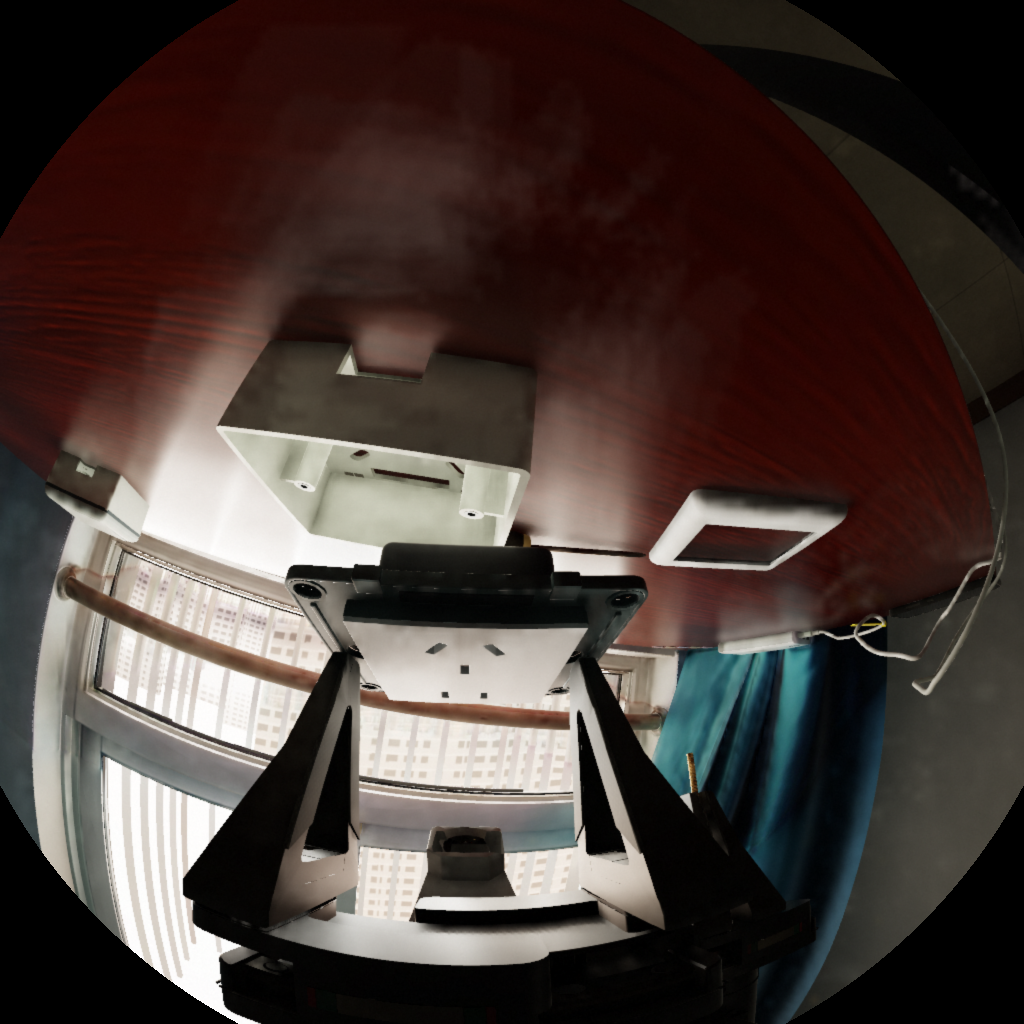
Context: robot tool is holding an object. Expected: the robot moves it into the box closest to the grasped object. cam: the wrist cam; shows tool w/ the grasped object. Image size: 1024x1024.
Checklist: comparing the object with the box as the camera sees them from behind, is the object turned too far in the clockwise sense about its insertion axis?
No
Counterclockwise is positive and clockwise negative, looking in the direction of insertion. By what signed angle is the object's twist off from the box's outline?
+2°
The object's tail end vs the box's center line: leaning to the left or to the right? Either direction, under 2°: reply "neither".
Right
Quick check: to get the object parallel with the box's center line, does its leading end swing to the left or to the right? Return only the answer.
Right
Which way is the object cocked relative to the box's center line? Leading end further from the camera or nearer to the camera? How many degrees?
Further, 20°
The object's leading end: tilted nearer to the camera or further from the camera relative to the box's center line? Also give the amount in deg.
Further, 20°
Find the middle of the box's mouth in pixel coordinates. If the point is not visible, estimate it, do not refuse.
[379, 513]
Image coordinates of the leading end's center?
[466, 591]
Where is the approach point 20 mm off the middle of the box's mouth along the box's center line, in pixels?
[366, 569]
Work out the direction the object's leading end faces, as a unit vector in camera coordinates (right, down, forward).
[-0.04, -0.75, 0.66]
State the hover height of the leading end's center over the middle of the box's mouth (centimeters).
2.12 cm
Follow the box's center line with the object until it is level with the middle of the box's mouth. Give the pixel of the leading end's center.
[475, 529]
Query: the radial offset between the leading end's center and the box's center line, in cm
3.31 cm
